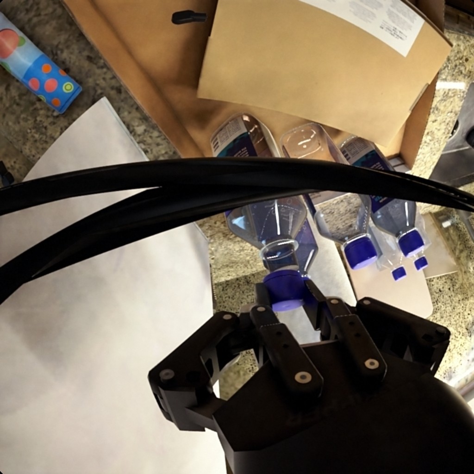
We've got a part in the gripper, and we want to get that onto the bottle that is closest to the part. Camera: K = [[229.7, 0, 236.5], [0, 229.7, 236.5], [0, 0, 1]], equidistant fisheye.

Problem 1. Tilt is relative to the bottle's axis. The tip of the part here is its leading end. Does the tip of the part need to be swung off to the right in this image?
No.

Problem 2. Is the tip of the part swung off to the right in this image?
Yes.

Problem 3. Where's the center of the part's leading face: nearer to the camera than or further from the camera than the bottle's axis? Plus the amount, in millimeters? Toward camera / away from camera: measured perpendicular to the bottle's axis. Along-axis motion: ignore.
Can't tell exactly from this view: probably between 10.0 mm nearer and 1.0 mm further. I'd look again from closer, or from another side.

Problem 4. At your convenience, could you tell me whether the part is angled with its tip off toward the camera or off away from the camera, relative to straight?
Away

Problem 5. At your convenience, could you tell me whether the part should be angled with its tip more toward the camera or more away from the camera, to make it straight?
Toward
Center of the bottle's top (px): [284, 271]
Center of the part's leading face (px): [282, 278]
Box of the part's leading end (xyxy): [262, 268, 301, 285]
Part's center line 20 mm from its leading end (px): [285, 303]
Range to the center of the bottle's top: 17.8 cm
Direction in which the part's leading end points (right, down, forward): [-0.05, -0.82, 0.57]
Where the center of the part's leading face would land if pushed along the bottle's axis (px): [279, 270]
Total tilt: 9°
